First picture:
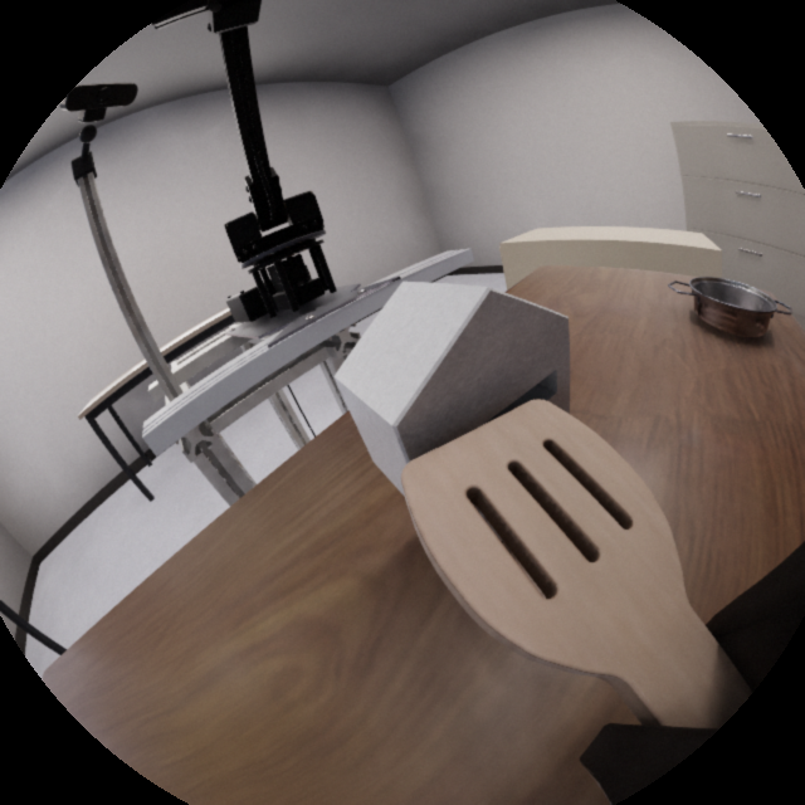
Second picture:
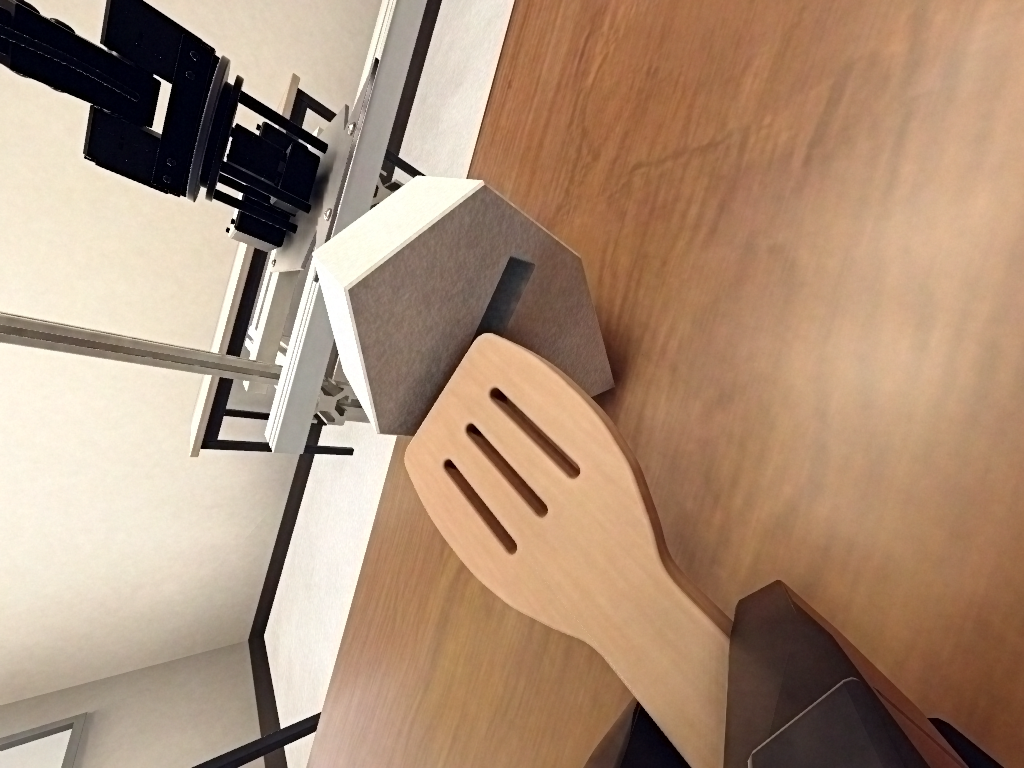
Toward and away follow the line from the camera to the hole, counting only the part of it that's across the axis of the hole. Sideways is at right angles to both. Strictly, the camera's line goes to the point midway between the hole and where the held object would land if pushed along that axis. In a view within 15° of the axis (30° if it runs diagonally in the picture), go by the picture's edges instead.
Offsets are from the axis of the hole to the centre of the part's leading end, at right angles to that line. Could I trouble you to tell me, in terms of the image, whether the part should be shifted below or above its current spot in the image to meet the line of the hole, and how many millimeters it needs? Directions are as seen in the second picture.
Above, 16.4 mm
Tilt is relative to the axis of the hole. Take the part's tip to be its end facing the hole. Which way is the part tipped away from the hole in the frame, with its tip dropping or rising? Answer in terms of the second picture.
rising
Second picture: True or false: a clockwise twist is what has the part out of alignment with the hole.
True
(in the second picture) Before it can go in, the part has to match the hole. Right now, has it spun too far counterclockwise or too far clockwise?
clockwise
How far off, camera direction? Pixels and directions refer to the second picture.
1.0 mm too close to the camera.
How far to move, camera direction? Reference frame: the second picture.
1.0 mm away from the camera.
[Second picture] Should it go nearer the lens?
No
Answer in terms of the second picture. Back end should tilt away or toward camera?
toward
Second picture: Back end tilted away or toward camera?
away
